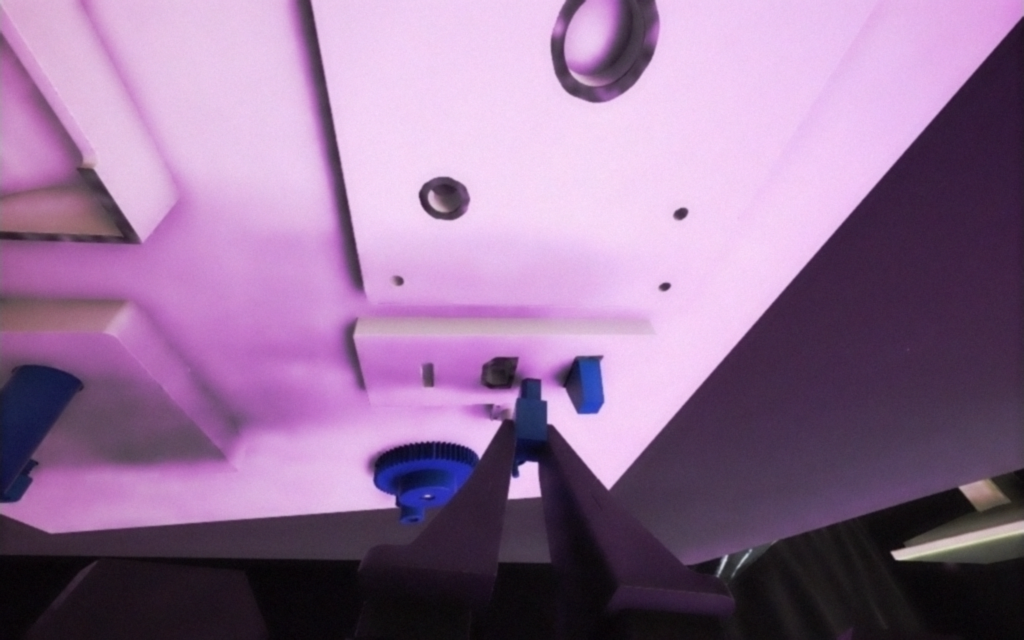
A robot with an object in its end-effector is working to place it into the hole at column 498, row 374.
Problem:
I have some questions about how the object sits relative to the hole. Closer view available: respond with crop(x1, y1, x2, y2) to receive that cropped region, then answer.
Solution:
crop(430, 360, 580, 510)
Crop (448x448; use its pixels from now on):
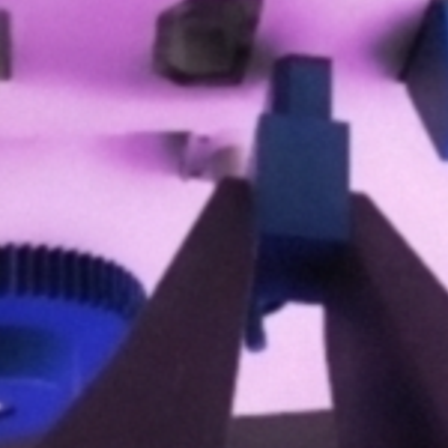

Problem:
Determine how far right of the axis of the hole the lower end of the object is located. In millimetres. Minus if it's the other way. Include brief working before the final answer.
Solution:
Leading end at [295, 85], hole at [204, 41]
Gap along the axis ≈ 5.7 mm
Pushed straight in, it lands at [290, 52]
Its miss has a component of 83.5 px right
Scale that way ≈ 7.06 px/mm
Offset = 83.5 / 7.06 = 11.8 mm
Final answer: 11.8

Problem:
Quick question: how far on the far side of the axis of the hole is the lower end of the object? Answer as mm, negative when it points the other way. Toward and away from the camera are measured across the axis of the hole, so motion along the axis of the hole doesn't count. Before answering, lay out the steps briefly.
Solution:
Leading end at [295, 85], hole at [204, 41]
Gap along the axis ≈ 5.7 mm
Pushed straight in, it lands at [290, 52]
Its miss has a component of 22.2 px farther from the camera
Scale that way ≈ 3.94 px/mm
Offset = 22.2 / 3.94 = 5.6 mm
Final answer: 5.6

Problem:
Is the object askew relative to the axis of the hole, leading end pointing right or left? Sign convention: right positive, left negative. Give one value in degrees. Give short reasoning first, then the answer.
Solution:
Leading end at [295, 85]
20 mm back along its center line: [291, 220]
If it were straight, that would be at [318, 218]
The difference has a component of 27.0 px left
At about 7.73 px/mm, that's 27.0 / 7.73 = 3.5 mm
Its rear end leans asin(3.5 / 20) = 10° that way, so its leading end points right
Final answer: 10

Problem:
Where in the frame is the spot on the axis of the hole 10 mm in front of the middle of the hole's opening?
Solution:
[211, 103]

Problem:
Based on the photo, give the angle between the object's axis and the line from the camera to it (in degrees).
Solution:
59 degrees

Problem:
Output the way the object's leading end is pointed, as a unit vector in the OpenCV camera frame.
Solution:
[0.06, -0.76, 0.65]
